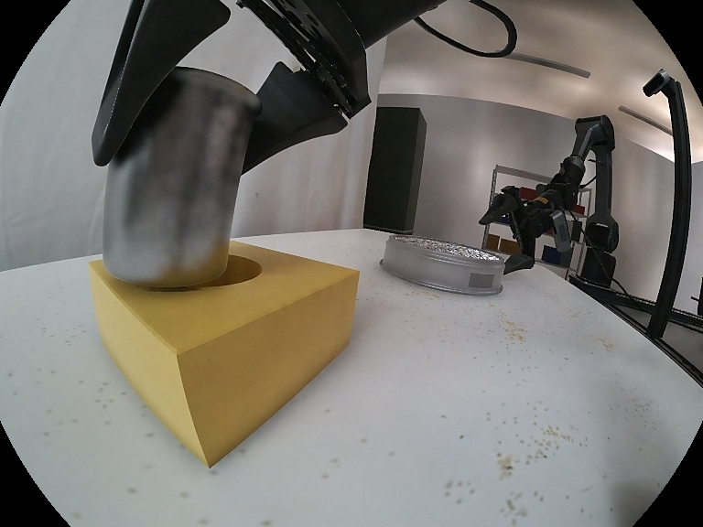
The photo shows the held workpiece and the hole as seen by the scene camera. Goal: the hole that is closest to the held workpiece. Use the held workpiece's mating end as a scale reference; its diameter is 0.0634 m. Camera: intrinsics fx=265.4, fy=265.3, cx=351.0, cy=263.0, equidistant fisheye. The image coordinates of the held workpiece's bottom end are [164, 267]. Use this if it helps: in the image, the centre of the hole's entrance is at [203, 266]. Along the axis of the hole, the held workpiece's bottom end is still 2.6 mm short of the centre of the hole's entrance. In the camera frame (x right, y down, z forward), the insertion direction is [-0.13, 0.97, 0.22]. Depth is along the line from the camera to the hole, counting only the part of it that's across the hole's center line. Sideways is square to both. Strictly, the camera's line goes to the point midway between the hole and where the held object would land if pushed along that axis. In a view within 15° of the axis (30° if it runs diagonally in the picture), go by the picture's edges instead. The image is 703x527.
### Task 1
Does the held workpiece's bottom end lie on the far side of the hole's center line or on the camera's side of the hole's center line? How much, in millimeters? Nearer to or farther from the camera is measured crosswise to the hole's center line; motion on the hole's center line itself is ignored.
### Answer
9.3 mm to the camera's side

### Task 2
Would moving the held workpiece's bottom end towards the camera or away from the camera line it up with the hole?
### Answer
Away

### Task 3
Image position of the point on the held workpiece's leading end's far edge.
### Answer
[168, 253]

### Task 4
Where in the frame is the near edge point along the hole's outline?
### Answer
[209, 287]

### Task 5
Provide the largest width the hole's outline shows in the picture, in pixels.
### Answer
118

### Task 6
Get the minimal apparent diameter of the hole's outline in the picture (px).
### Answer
34

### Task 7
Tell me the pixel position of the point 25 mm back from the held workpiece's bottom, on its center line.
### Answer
[168, 214]

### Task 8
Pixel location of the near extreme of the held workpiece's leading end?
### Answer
[160, 289]

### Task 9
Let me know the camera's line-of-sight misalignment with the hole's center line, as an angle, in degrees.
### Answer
75

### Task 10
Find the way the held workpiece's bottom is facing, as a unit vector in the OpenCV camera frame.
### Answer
[-0.19, 0.97, 0.18]

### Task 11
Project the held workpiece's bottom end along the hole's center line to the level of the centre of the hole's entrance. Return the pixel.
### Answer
[165, 272]
